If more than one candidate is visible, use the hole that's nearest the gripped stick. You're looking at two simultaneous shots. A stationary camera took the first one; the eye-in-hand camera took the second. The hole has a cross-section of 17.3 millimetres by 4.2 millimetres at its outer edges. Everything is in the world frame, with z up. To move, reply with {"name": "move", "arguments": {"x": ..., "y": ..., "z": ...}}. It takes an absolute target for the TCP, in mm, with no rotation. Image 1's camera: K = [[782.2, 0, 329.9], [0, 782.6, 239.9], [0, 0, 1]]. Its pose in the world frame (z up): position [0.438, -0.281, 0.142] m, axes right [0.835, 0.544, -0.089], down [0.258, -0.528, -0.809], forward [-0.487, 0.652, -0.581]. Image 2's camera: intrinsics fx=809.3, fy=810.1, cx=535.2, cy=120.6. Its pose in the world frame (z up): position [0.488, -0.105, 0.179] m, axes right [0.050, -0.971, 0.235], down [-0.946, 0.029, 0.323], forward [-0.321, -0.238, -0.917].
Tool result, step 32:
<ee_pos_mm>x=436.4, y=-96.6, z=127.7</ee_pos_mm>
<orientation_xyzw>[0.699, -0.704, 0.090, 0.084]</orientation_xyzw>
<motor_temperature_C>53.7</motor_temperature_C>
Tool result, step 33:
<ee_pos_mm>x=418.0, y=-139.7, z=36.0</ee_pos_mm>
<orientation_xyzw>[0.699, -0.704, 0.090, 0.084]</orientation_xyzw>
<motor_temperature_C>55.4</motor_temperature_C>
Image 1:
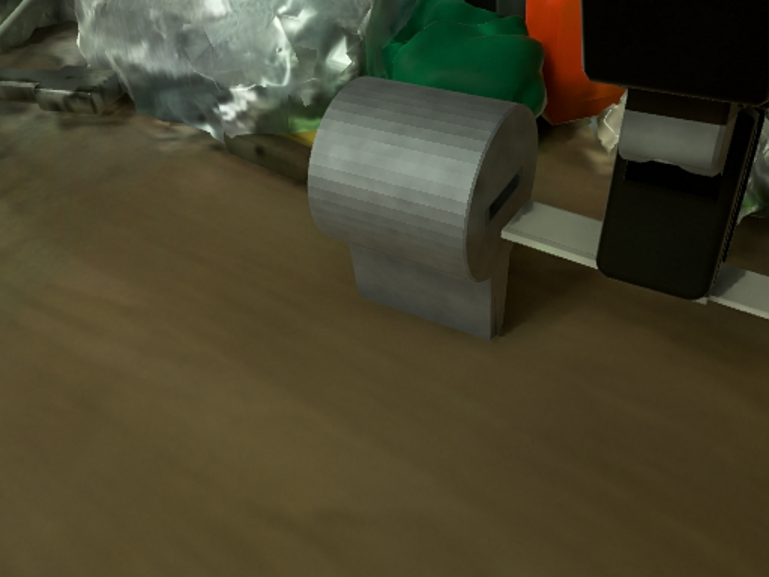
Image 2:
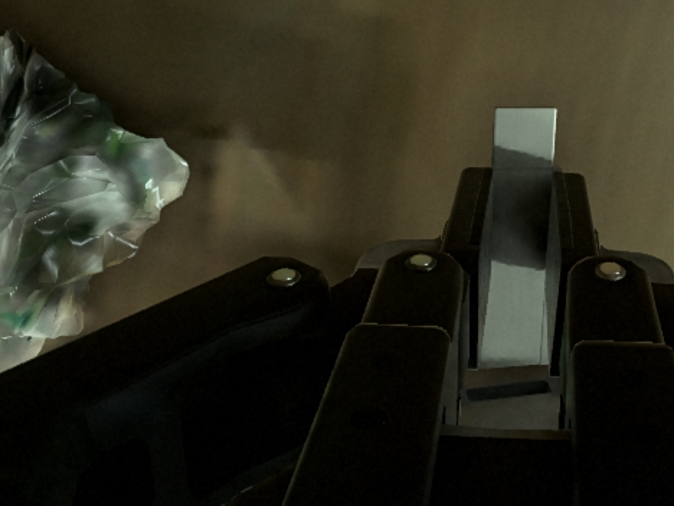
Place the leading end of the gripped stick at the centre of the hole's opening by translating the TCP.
{"name": "move", "arguments": {"x": 414.8, "y": -138.3, "z": 40.3}}
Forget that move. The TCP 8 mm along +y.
{"name": "move", "arguments": {"x": 418.0, "y": -131.7, "z": 36.0}}
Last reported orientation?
[0.699, -0.704, 0.090, 0.084]
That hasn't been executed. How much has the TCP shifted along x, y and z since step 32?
x=-18.4, y=-43.1, z=-91.7
